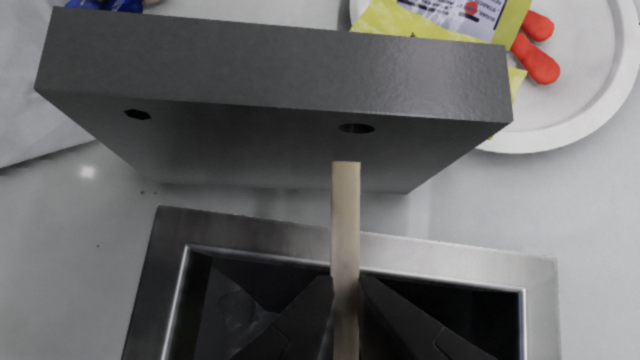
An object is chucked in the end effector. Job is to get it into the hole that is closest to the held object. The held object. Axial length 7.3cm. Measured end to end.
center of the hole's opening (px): [356, 128]
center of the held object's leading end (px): [345, 162]
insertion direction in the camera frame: [0.03, -0.97, 0.26]
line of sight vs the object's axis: 86.2 degrees
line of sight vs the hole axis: 67.3 degrees
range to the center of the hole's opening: 11.0 cm
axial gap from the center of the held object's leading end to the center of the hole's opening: 9.0 mm
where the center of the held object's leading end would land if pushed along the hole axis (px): [346, 132]
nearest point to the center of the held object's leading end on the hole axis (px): [356, 159]
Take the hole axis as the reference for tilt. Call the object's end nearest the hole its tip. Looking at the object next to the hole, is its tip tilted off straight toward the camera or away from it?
Its tip is tilted off toward the camera.
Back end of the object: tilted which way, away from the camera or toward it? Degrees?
Away from the camera, 13.9°
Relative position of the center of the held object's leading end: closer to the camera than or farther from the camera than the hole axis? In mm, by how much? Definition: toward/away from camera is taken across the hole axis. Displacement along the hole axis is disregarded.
farther, 2.7 mm
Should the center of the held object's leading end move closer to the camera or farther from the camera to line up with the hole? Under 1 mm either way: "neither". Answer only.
closer
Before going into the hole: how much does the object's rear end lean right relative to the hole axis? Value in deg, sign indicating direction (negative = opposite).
-0.2
